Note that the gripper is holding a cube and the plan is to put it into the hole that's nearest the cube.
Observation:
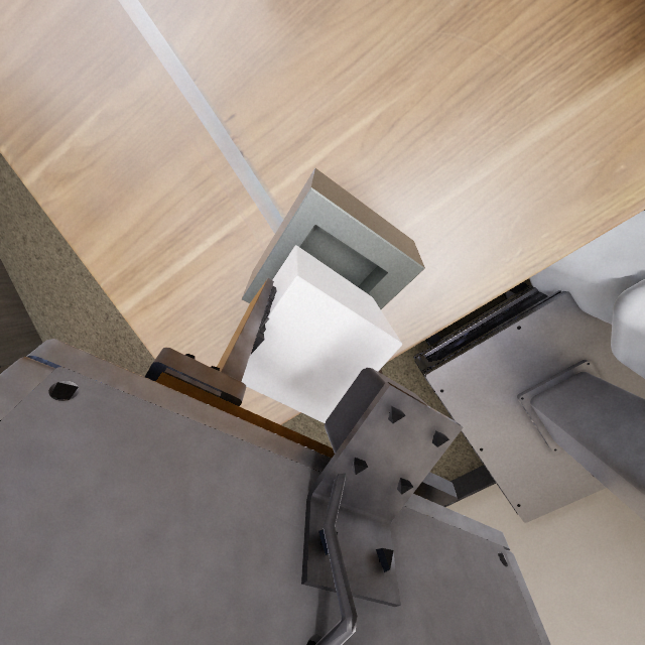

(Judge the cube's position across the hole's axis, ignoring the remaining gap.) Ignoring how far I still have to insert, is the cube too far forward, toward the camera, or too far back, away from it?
It's too far back.
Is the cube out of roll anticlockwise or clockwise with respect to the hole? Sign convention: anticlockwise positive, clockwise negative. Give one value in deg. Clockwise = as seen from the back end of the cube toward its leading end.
-2.1
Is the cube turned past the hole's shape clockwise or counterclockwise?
clockwise
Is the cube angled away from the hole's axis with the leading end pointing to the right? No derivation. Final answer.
No
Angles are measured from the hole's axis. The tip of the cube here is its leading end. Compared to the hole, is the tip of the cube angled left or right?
Left.
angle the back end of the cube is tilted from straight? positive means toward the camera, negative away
+15.9°
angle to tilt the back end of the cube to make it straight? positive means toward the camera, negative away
-15.9°
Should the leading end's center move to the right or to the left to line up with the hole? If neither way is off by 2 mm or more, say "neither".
Right
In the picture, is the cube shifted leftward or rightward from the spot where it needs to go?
It's shifted leftward.
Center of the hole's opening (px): x=327, y=281
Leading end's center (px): x=309, y=309
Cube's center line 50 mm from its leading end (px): x=313, y=345
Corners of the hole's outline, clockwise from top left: x=315, y=224, x=388, y=272, x=337, y=325, x=270, y=289
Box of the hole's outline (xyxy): [270, 224, 388, 325]
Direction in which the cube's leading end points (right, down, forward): [-0.09, -0.44, 0.89]
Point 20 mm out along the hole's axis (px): x=326, y=296
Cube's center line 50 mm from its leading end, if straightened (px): x=302, y=364
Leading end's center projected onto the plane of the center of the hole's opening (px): x=311, y=284
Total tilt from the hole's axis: 17.0°
